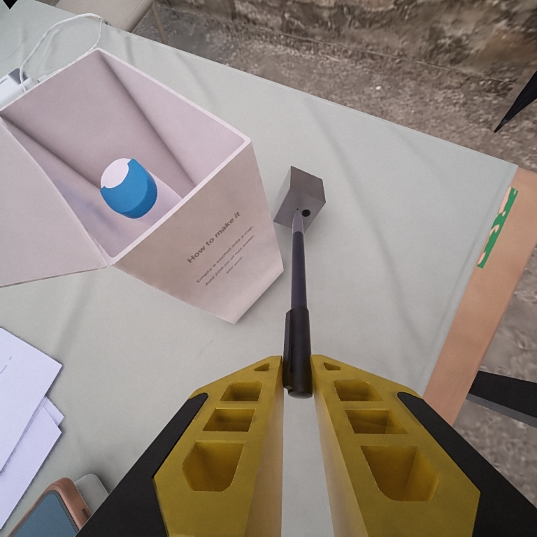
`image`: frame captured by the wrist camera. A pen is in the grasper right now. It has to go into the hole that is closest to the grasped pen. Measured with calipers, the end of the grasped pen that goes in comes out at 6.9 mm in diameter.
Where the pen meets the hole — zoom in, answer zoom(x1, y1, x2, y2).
zoom(240, 160, 340, 260)
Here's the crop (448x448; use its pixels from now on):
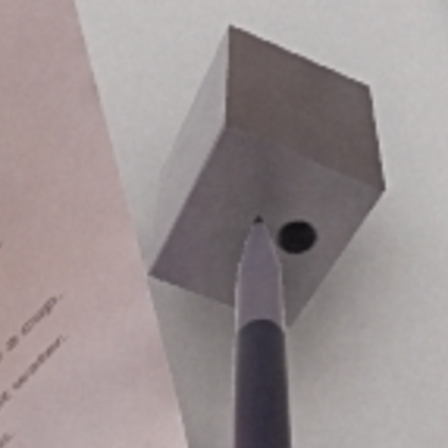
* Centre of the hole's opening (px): (296, 237)
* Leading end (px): (258, 217)
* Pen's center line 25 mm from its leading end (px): (259, 286)
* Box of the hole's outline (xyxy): [277, 221, 316, 253]
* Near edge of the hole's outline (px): (296, 221)
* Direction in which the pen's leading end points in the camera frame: [0.09, -0.70, 0.71]
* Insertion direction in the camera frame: [0.09, -0.76, 0.64]
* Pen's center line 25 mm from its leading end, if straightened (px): (258, 296)
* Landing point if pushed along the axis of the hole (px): (258, 213)
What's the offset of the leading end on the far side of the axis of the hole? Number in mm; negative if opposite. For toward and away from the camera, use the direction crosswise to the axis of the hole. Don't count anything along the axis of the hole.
-6
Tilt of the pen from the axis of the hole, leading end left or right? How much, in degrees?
0°
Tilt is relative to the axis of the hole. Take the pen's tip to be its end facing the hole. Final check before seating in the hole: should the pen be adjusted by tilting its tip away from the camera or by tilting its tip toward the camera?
It should be adjusted by tilting its tip 5° toward the camera.
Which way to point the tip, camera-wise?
Toward the camera.
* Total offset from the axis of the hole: 10 mm
